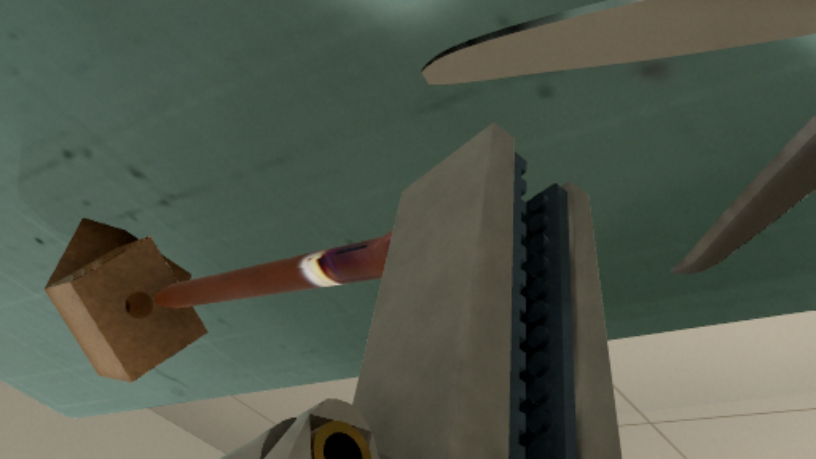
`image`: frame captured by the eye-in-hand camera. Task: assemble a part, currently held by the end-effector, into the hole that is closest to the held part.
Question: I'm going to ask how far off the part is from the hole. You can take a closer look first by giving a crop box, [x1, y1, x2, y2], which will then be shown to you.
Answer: [80, 240, 240, 400]
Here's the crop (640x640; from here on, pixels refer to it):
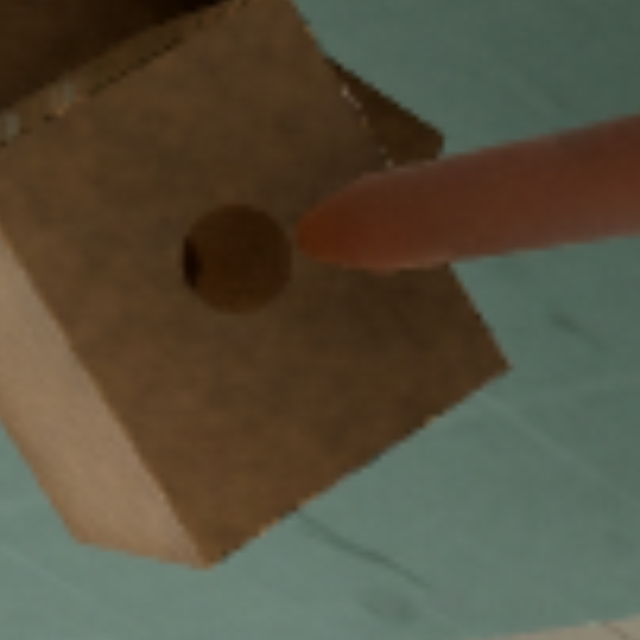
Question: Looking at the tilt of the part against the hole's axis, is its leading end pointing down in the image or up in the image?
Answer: down
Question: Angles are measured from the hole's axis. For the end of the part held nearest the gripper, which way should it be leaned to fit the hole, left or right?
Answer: left
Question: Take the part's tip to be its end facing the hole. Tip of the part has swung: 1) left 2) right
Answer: 1
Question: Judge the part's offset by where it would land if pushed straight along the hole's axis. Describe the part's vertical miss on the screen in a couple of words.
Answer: Too far up
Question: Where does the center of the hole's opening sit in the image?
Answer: x=237, y=259
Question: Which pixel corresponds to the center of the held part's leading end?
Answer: x=320, y=234
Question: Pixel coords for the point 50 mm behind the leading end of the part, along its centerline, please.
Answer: x=604, y=176
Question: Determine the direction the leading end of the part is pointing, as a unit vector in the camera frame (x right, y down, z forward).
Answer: [-0.56, 0.13, 0.82]
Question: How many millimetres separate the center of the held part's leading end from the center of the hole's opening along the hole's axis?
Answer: Can't tell exactly when looking along the axis: probably 0 to 13 mm. A side view would settle it.
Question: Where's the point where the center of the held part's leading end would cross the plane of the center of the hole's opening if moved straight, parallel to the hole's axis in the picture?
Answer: x=291, y=238
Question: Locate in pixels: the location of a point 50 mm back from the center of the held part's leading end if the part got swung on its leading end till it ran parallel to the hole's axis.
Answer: x=543, y=206
